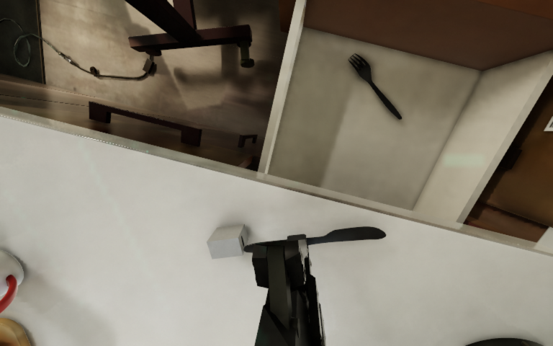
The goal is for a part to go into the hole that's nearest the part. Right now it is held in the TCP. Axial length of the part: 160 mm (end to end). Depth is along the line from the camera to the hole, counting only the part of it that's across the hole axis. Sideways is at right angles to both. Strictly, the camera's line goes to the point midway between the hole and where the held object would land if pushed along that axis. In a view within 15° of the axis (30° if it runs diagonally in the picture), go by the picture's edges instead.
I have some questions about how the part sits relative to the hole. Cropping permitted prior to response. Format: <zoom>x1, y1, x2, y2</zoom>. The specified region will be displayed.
<zoom>200, 200, 300, 300</zoom>
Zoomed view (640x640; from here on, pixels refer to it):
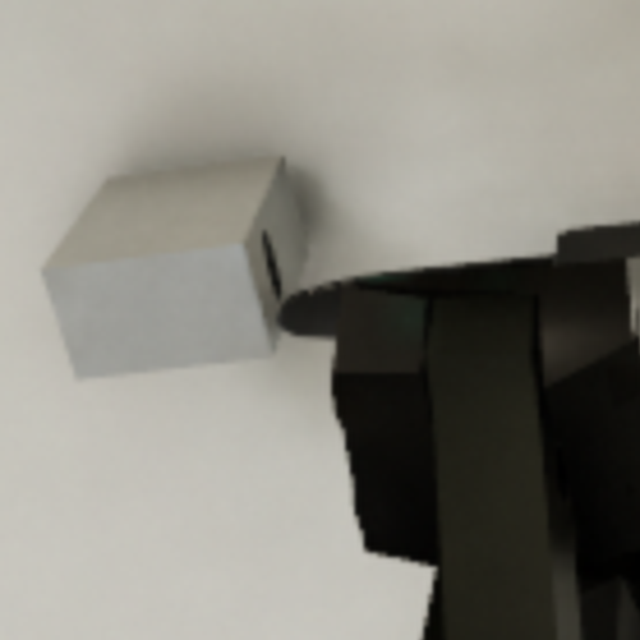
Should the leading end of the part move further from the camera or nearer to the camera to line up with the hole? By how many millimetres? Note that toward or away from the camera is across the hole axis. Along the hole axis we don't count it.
Hard to tell from this view: somewhere between 0.0 mm and 12.0 mm further. A closer look or another angle would help.
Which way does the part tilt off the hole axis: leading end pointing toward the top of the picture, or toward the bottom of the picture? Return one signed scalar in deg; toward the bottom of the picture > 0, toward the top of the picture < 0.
1
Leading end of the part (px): (278, 318)
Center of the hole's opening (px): (272, 266)
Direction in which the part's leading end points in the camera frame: [-0.98, 0.17, 0.10]
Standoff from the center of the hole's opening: 2.5 mm
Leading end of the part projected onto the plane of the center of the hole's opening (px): (265, 319)
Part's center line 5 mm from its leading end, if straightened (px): (304, 315)
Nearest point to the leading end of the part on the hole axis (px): (284, 264)
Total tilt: 1°
